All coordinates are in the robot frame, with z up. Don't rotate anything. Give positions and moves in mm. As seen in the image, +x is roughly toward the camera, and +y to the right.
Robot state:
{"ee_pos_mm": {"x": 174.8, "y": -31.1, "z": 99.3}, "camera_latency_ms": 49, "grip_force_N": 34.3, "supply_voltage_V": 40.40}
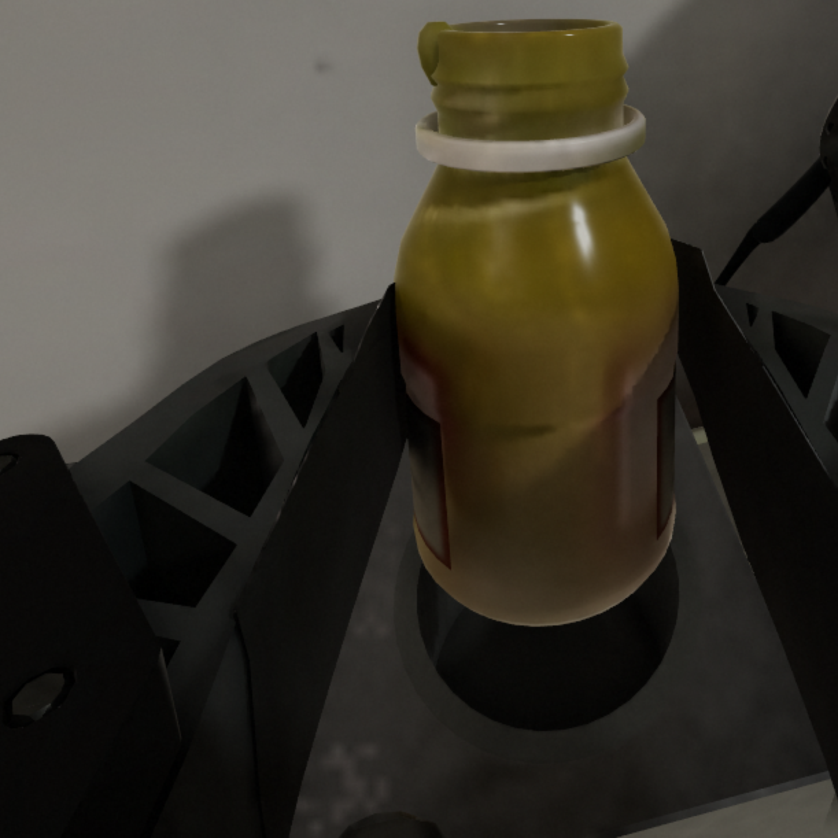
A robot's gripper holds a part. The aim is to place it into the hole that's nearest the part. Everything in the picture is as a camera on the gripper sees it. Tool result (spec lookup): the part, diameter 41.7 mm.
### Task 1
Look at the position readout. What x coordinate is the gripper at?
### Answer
174.8 mm
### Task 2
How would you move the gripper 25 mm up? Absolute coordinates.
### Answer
{"x": 174.8, "y": -31.1, "z": 124.3}
